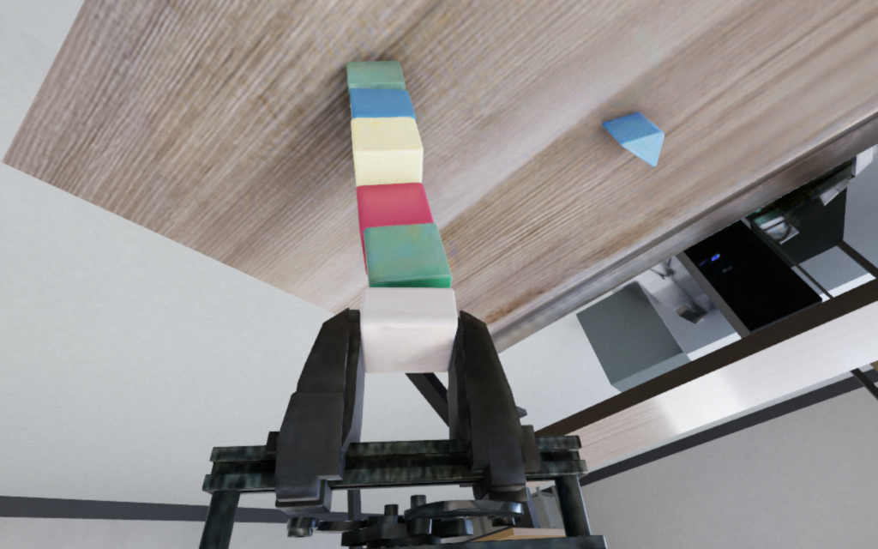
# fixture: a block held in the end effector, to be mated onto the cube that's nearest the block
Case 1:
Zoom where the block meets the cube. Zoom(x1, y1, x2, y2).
zoom(320, 220, 490, 390)
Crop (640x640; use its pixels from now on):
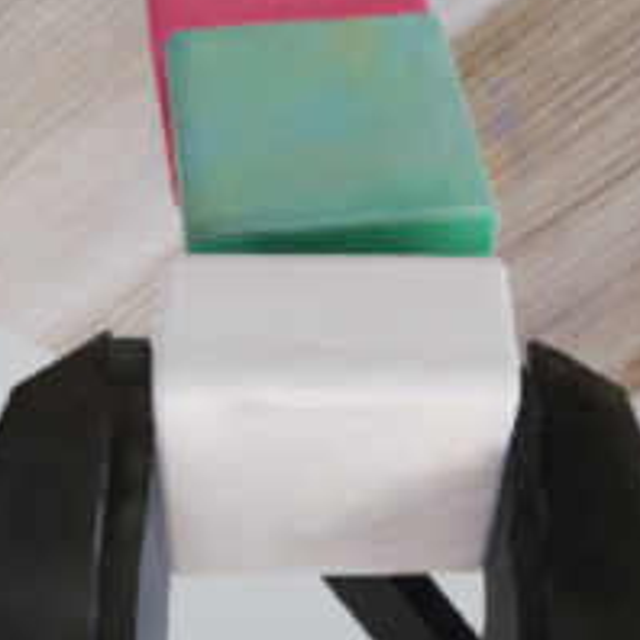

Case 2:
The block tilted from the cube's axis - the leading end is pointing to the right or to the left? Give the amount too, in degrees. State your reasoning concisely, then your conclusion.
Leading end at x=329, y=352
10 mm back along its center line: x=331, y=444
If it were straight, that would be at x=343, y=443
The difference has a component of 12.8 px to the left
At about 11.43 px/mm, that's 12.8 / 11.43 = 1.1 mm
Its rear end leans asin(1.1 / 10) = 6° that way, so its leading end points to the right
Answer: 6 degrees right

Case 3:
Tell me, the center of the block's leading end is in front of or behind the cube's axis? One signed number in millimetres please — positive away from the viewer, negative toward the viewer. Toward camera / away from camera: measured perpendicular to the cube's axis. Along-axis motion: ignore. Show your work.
Leading end at x=329, y=352, cube at x=344, y=324
Gap along the axis ≈ 7.8 mm
Pushed straight on, it lands at x=319, y=287
Its miss has a component of 40.3 px toward the viewer
Scale that way ≈ 6.28 px/mm
Offset = 40.3 / 6.28 = 6.4 mm
Answer: -6.4
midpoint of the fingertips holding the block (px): x=330, y=401
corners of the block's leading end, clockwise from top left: x=160, y=244, x=505, y=247, x=470, y=442, x=176, y=443
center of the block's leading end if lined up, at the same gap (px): x=355, y=388
